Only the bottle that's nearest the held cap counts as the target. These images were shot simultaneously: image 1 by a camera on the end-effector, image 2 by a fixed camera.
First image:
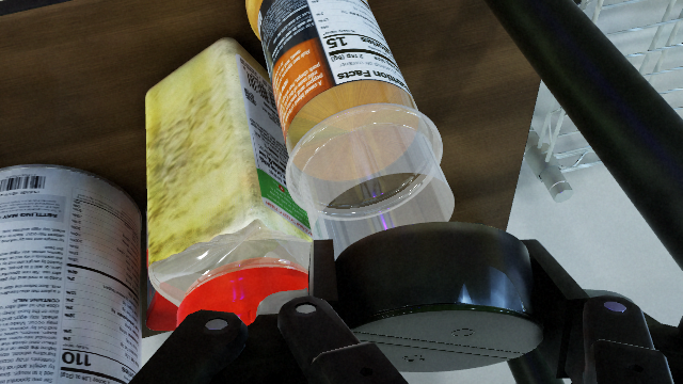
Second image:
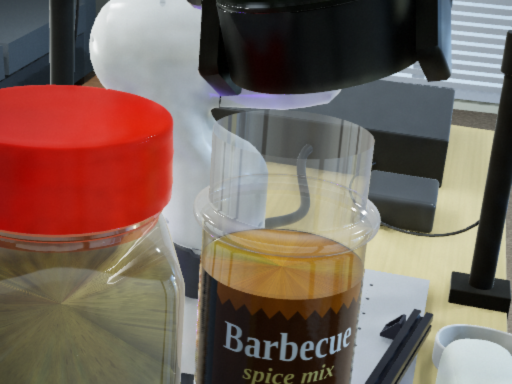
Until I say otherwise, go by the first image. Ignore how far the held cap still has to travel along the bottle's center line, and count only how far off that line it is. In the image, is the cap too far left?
No
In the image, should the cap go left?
Yes
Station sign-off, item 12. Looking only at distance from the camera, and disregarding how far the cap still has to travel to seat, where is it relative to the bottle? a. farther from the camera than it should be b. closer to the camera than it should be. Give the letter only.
b
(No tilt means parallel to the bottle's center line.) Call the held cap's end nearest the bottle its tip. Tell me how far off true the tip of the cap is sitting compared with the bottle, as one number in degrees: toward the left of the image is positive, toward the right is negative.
-14.2°
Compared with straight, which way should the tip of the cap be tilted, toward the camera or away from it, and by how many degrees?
Away from the camera, 3.9°
